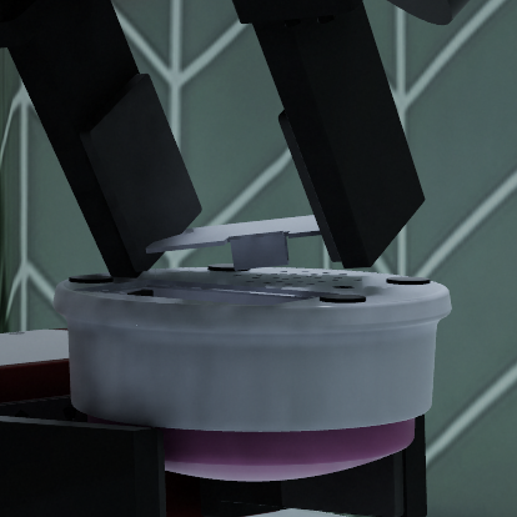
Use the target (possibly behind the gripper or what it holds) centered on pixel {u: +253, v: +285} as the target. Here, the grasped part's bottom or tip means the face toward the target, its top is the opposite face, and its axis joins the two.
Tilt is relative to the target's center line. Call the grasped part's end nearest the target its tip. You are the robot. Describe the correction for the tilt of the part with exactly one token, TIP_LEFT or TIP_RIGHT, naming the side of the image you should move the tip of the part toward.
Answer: TIP_LEFT
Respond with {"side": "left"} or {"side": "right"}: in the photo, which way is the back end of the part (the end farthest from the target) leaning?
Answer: {"side": "left"}
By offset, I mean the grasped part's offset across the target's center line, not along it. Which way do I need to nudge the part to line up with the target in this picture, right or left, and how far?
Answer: Left, 1.8 mm
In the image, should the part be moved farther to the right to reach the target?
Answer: No
